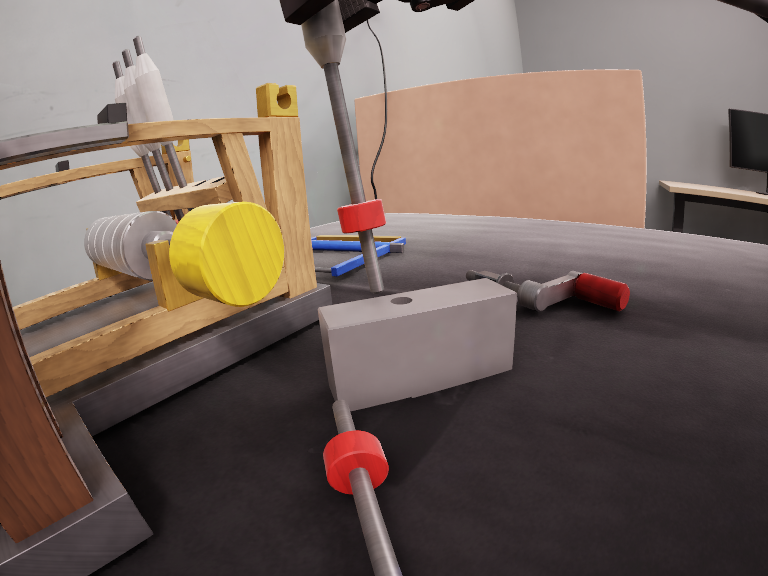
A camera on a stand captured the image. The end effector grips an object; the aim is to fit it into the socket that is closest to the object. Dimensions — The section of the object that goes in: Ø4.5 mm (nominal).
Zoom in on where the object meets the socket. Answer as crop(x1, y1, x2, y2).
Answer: crop(320, 200, 470, 350)
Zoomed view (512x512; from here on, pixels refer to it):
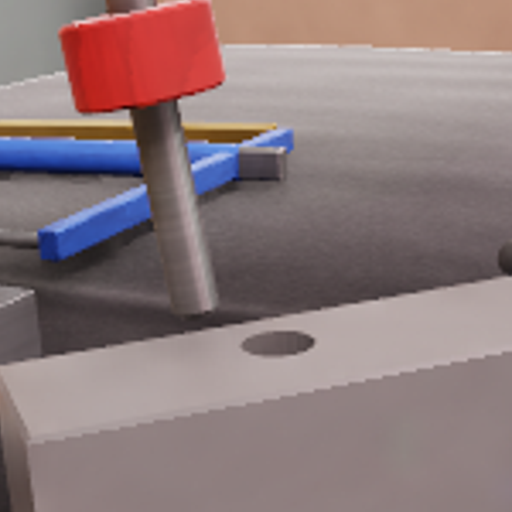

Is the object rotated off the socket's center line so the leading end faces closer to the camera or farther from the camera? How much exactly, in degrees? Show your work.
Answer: If it were straight, the object would be seen about 71° from end-on
It's seen about 75° from end-on
Its top leans 75 - 71 = 4° farther from the camera, so its leading end points closer to the camera
So: 4 degrees closer

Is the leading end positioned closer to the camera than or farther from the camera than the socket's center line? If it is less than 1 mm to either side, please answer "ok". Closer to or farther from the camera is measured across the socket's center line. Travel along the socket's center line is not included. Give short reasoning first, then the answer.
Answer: Leading end at (197, 316), socket at (278, 343)
Gap along the axis ≈ 2.0 mm
Pushed straight in, it lands at (199, 336)
Its miss has a component of 12.9 px farther from the camera
Scale that way ≈ 3.63 px/mm
Offset = 12.9 / 3.63 = 3.6 mm
So: farther

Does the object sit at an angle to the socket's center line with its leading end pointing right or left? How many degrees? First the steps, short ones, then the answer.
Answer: Leading end at (197, 316)
20 mm back along its center line: (153, 108)
If it were straight, that would be at (181, 105)
The difference has a component of 27.8 px left
At about 11.08 px/mm, that's 27.8 / 11.08 = 2.5 mm
Its top leans asin(2.5 / 20) = 7° that way, so its leading end points right
So: 7 degrees right

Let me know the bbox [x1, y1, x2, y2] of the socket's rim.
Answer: [240, 330, 315, 357]

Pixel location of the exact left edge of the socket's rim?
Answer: (240, 346)

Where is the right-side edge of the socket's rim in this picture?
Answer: (316, 340)

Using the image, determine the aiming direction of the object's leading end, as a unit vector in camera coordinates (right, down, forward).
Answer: [0.20, 0.95, 0.26]

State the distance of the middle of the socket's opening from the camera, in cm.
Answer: 12.1 cm

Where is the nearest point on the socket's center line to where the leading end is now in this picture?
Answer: (277, 323)

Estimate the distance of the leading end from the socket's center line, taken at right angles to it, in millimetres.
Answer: 8.1
